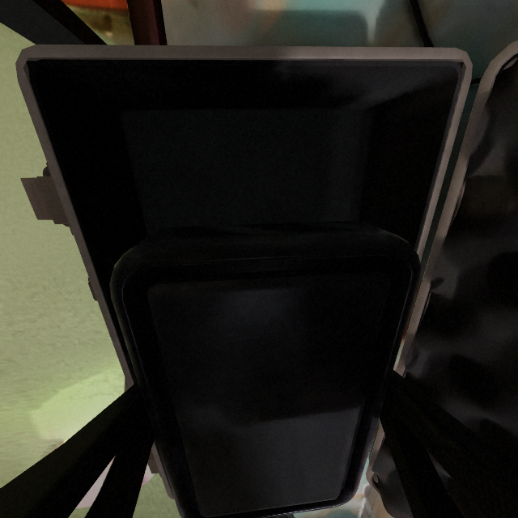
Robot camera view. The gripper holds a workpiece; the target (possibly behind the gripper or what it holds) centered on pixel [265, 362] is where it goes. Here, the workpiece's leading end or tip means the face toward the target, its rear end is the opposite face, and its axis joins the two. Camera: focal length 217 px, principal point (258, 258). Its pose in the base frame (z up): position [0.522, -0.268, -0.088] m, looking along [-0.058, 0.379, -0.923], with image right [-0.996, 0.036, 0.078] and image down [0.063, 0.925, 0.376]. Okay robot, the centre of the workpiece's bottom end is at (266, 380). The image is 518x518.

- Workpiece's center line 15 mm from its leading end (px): (271, 413)
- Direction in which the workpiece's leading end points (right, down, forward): [-0.09, -0.37, 0.92]
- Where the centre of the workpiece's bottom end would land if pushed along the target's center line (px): (263, 352)

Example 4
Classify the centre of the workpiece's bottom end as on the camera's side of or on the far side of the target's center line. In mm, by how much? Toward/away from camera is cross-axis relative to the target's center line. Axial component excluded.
7.7 mm to the camera's side

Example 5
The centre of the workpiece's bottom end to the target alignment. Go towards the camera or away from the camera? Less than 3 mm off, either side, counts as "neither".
Away

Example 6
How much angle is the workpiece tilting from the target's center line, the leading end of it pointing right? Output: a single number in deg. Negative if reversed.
-1

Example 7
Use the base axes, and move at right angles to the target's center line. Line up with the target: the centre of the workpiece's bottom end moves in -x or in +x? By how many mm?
0.9 mm -x

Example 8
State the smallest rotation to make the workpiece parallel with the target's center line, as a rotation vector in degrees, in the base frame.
[0, 1, 0]

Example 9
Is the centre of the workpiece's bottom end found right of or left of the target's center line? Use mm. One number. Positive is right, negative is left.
-0.4

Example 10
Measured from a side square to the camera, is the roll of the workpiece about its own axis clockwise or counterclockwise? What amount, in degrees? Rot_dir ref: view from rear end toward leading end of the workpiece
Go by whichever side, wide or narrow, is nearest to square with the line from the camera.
6° clockwise

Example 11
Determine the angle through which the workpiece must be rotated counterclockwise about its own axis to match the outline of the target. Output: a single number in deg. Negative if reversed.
+1

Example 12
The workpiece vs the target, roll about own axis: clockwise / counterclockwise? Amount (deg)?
1° clockwise
